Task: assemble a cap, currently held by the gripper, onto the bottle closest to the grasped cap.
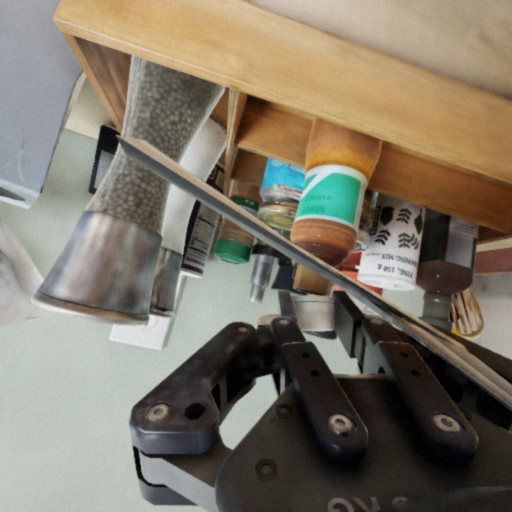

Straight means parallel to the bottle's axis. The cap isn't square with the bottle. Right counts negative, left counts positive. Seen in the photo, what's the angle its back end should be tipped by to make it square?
13°
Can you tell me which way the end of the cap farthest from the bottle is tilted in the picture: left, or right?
Right
